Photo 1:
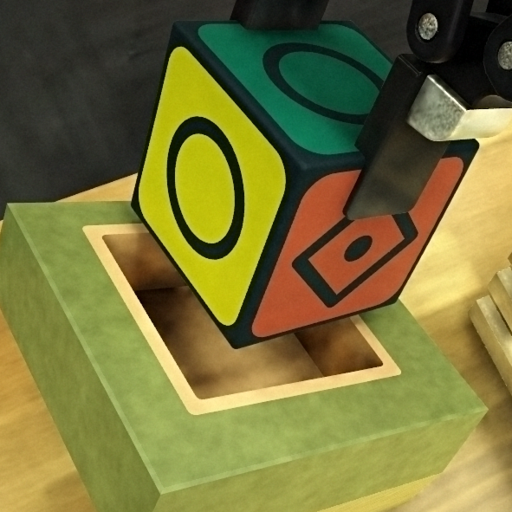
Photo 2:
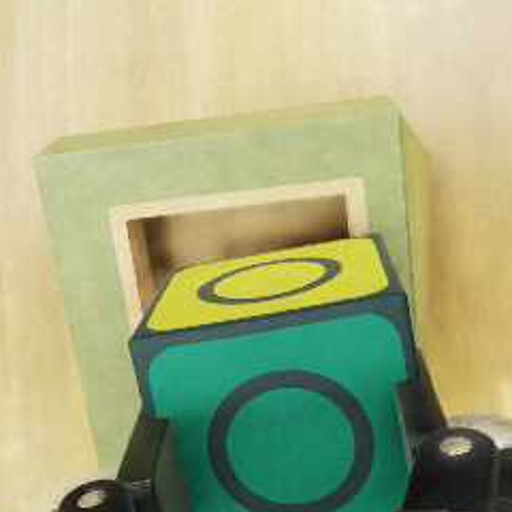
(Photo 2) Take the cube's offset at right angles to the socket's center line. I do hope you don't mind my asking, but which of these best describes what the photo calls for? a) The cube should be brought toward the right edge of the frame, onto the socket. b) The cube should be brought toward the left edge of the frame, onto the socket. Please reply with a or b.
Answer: b
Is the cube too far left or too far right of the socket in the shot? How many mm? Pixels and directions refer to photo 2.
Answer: Right, 11.2 mm
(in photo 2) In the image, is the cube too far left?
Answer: No
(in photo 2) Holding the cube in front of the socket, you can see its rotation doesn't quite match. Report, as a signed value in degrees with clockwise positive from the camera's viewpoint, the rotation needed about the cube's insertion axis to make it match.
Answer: +4 degrees
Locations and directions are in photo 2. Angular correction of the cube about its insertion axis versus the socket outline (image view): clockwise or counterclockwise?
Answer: clockwise
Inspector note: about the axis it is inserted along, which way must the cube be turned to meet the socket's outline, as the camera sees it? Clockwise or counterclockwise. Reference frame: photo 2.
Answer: clockwise
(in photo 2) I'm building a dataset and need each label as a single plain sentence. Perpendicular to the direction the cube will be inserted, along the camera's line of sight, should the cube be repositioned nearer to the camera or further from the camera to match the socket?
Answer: It should be repositioned nearer to the camera.
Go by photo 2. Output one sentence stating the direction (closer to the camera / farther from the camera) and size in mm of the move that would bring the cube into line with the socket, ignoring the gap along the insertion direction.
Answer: Move it 8.1 mm closer to the camera.
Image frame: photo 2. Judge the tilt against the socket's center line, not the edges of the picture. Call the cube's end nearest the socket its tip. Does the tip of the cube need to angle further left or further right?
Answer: Further left
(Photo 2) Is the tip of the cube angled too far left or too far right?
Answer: Too far right
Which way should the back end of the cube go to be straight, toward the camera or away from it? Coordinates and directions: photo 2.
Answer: Away from the camera, by 5°.
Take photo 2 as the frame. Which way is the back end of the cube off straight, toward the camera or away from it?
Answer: Toward the camera, by 5°.
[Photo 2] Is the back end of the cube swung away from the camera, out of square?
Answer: No
